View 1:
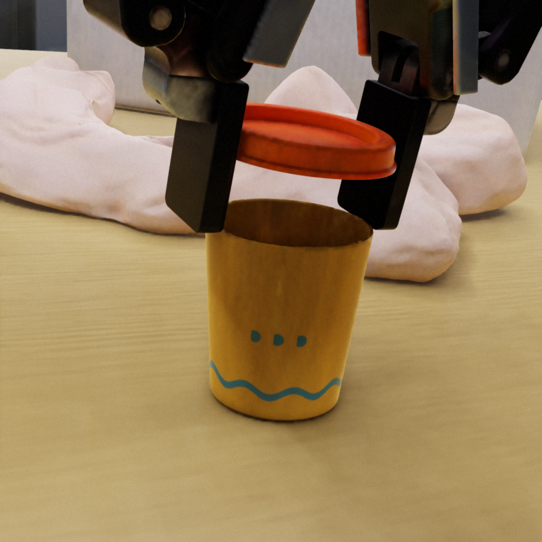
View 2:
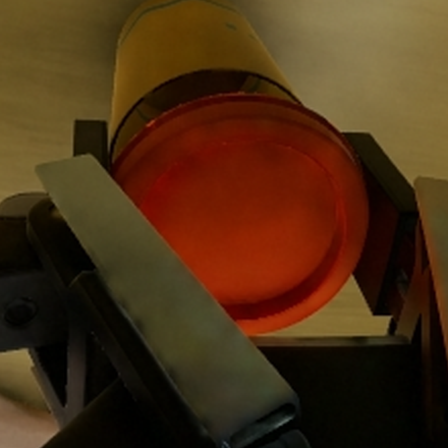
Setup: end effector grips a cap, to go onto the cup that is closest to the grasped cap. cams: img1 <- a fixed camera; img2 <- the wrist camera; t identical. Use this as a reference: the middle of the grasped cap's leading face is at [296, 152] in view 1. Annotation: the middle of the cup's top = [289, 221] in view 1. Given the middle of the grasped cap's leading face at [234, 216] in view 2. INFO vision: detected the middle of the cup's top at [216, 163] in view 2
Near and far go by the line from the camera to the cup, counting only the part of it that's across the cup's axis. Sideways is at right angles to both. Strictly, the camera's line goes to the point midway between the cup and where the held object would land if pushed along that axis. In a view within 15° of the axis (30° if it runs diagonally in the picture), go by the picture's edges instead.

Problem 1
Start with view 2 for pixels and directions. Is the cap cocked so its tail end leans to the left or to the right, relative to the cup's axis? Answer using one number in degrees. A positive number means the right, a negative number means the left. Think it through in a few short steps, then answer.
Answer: Leading end at [234, 216]
10 mm back along its center line: [244, 245]
If it were straight, that would be at [245, 247]
The difference has a component of 0.4 px to the left
At about 5.5 px/mm, that's 0.4 / 5.5 = 0.1 mm
Its tail end leans asin(0.1 / 10) = 1° that way, so its leading end points to the right
Answer: -1

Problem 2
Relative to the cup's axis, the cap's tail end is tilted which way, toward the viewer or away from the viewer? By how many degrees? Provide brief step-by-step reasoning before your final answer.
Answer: Leading end at [234, 216]
10 mm back along its center line: [244, 245]
If it were straight, that would be at [245, 247]
The difference has a component of 2.4 px toward the viewer
At about 4.22 px/mm, that's 2.4 / 4.22 = 0.6 mm
Its tail end leans asin(0.6 / 10) = 3° that way, so its leading end points away from the viewer
Answer: 3 deg toward
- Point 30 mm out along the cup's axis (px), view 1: [301, 111]
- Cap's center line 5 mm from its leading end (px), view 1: [299, 133]
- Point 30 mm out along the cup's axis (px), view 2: [247, 249]
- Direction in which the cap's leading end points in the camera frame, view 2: [-0.03, -0.42, 0.91]
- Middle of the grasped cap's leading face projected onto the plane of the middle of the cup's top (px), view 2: [215, 164]
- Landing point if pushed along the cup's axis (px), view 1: [289, 220]

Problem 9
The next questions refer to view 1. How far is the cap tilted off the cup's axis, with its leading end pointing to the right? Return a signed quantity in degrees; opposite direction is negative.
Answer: -3

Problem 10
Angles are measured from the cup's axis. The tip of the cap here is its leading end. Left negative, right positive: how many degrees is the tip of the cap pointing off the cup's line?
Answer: -3°
